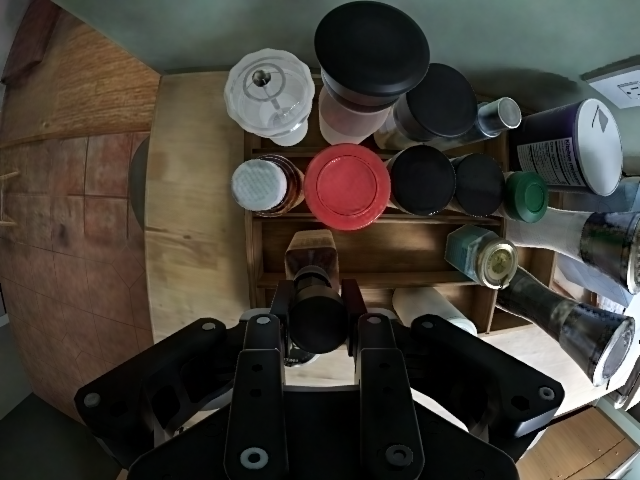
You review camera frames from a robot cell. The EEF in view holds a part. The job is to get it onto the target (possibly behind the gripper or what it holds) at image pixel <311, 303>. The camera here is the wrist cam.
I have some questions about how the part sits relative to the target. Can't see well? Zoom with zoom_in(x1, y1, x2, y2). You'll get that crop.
zoom_in(270, 230, 380, 340)
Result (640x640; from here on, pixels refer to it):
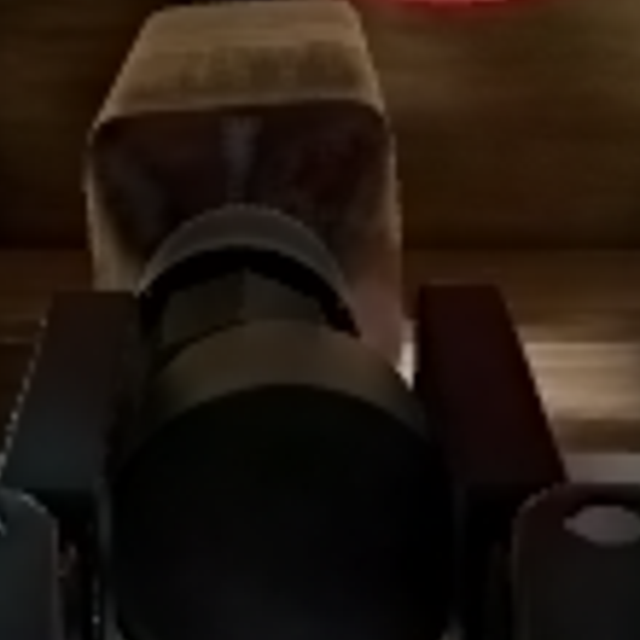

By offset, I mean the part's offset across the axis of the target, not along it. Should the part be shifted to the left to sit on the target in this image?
Yes

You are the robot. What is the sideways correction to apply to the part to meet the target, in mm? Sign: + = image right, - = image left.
-4 mm

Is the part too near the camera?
Yes

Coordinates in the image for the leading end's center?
[280, 469]

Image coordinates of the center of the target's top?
[238, 426]

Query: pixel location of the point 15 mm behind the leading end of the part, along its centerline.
[281, 537]

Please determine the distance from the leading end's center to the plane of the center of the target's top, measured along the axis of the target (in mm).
19

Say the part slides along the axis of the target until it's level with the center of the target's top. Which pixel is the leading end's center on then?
[280, 384]

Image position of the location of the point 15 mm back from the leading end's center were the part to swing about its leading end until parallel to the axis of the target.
[280, 553]
